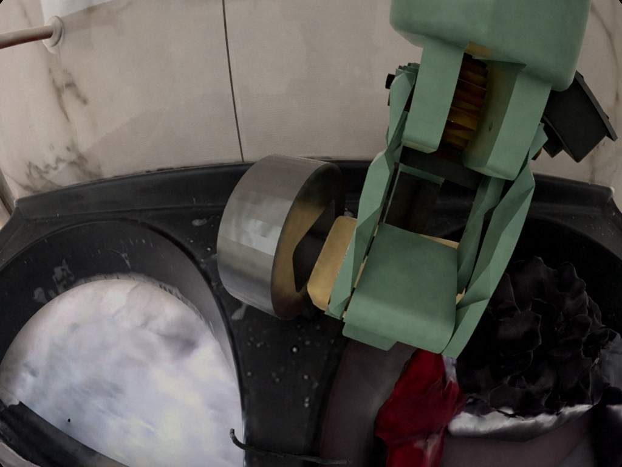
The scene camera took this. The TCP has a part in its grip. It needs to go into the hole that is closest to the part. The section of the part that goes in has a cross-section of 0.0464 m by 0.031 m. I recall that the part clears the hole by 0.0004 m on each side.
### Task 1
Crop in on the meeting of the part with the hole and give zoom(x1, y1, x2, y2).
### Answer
zoom(270, 120, 520, 370)
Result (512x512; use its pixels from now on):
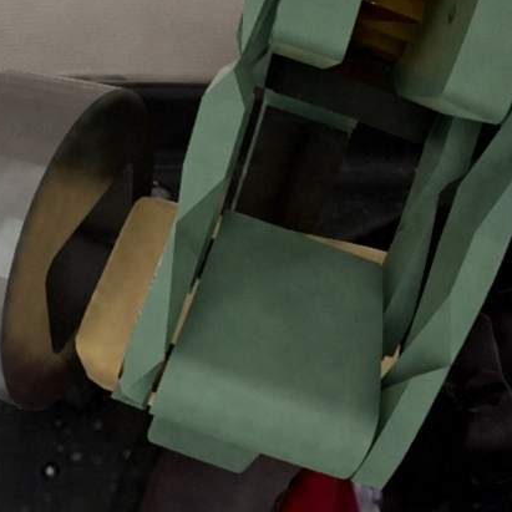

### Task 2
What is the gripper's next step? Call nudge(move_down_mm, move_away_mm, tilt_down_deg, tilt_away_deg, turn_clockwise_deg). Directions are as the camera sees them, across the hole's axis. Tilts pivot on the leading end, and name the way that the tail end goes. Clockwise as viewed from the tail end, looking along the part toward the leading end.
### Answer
nudge(-6.8, -7.3, 2, -2, 17)

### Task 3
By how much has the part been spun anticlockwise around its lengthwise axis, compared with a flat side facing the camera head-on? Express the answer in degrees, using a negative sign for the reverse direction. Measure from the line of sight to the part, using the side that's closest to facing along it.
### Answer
-24

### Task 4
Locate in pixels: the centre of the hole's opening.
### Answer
[95, 255]

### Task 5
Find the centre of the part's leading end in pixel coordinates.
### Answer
[109, 288]

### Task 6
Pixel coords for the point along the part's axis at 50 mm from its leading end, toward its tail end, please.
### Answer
[298, 342]

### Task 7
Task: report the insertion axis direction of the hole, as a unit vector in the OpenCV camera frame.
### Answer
[-0.89, -0.28, 0.35]

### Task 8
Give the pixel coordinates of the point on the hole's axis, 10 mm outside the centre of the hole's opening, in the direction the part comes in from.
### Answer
[132, 267]

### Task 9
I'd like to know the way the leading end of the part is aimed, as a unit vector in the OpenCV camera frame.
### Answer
[-0.92, -0.25, 0.32]

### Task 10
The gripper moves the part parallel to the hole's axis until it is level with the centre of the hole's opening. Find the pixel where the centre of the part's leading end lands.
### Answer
[95, 284]

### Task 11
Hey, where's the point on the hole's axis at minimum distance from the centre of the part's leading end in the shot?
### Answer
[109, 260]
